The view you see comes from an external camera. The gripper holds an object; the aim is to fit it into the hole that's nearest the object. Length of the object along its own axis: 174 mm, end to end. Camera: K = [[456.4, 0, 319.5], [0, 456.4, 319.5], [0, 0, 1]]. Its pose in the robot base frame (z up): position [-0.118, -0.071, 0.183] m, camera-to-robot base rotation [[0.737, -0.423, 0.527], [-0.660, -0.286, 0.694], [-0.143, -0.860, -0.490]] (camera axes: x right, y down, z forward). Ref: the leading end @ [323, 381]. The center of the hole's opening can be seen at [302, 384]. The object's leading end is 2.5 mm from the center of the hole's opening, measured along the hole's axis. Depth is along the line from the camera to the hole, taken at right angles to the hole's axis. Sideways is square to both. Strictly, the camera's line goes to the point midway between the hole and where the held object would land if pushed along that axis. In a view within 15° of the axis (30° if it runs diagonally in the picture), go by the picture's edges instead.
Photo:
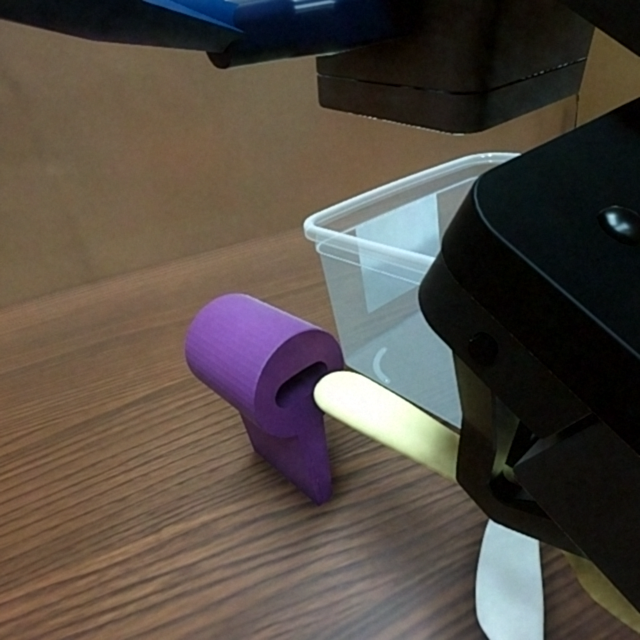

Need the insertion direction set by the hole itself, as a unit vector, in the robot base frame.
[0.00, 1.00, 0.00]
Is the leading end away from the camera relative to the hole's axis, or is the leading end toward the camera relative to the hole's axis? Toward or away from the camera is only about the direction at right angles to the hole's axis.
away
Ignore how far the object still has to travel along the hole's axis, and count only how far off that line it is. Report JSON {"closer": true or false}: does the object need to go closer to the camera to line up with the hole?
{"closer": true}
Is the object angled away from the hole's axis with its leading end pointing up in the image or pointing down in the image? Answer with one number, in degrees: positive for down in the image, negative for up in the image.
0.0
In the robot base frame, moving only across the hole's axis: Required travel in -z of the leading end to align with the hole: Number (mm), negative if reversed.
-2.9
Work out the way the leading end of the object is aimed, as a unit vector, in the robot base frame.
[0.01, 1.00, -0.01]
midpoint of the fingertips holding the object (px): [493, 480]
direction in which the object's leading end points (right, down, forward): [-0.65, -0.28, 0.71]
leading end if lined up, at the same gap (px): [306, 386]
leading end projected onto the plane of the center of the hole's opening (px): [319, 379]
